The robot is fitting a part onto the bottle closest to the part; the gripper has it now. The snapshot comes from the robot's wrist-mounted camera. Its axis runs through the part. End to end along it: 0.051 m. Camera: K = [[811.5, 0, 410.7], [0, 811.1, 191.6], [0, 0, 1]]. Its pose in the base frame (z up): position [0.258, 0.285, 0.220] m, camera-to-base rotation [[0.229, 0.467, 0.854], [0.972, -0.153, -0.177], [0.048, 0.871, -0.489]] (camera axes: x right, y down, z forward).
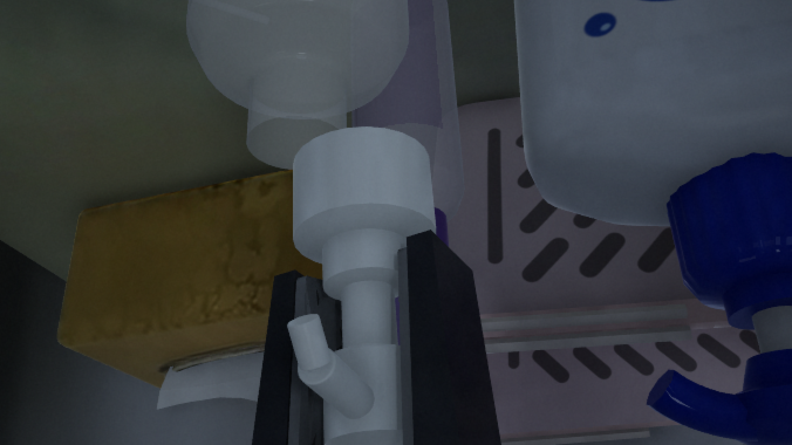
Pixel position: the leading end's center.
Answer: [361, 163]

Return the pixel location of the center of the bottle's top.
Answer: [298, 87]

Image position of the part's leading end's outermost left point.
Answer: [292, 163]

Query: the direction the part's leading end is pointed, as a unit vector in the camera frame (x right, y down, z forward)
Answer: [-0.06, -0.85, 0.53]

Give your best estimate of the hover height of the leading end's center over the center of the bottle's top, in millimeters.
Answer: 20.6 mm

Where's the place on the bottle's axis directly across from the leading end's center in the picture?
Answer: [296, 176]

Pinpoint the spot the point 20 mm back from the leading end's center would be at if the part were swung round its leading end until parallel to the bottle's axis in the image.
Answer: [363, 263]

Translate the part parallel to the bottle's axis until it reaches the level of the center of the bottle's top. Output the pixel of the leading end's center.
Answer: [359, 74]

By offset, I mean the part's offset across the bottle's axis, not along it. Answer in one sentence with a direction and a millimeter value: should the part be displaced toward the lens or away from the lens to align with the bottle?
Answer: It should be displaced 4.6 mm away from the lens.

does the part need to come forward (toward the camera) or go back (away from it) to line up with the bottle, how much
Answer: back, 4.6 mm

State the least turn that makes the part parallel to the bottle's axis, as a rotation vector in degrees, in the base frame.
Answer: [2, 3, 0]

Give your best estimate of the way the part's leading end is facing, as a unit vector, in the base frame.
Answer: [0.04, -0.03, -1.00]

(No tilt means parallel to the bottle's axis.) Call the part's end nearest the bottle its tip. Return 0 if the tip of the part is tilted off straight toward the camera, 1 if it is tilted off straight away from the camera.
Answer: 1

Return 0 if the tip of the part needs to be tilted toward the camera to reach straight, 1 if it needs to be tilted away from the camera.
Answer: 0
